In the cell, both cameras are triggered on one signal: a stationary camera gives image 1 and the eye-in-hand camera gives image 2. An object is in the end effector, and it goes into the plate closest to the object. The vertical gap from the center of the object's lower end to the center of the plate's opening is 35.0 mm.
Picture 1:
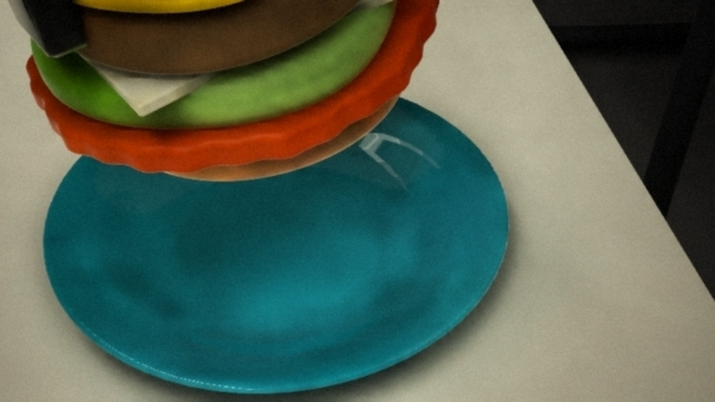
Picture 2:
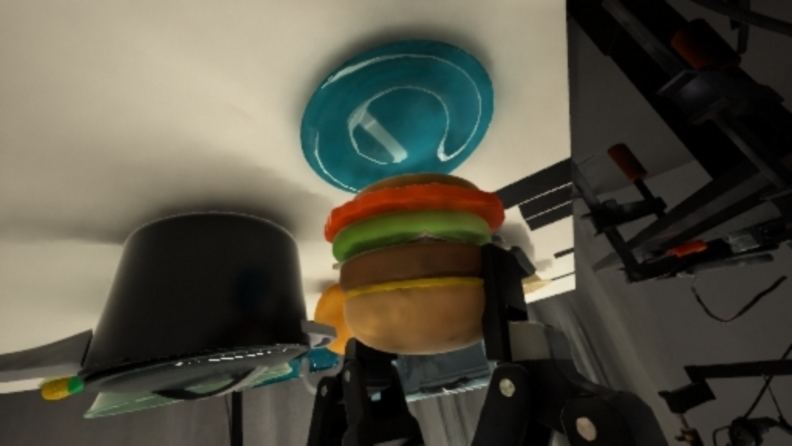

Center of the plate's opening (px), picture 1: (271, 221)
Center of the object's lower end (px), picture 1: (260, 86)
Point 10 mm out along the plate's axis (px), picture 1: (270, 184)
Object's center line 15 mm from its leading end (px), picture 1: (242, 24)
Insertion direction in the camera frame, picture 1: [0.00, 0.79, 0.62]
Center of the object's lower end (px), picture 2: (415, 201)
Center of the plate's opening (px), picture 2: (400, 144)
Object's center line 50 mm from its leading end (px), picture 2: (427, 311)
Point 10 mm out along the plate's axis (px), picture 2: (404, 159)
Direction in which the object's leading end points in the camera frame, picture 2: [-0.07, -0.94, 0.33]
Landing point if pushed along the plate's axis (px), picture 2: (398, 146)
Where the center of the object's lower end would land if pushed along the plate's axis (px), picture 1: (266, 224)
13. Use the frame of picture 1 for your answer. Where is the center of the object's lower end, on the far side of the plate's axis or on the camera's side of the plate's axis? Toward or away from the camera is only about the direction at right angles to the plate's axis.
Camera's side
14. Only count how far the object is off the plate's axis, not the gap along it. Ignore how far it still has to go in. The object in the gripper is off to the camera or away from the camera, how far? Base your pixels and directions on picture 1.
To the camera, 0.8 mm.
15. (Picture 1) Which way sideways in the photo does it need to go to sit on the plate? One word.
right
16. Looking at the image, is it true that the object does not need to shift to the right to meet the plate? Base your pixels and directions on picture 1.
No
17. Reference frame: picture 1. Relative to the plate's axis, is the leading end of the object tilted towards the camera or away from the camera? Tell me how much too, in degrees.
Away, 2.9°
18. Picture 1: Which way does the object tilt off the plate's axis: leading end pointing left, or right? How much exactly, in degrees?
Right, 10.9°
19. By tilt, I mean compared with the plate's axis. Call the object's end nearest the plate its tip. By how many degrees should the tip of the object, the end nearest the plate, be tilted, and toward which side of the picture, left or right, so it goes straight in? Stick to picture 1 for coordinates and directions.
10.9° to the left
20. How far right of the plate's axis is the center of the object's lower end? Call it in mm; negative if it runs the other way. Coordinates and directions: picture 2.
-0.9
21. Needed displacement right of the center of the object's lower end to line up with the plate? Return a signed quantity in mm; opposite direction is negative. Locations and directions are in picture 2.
0.9
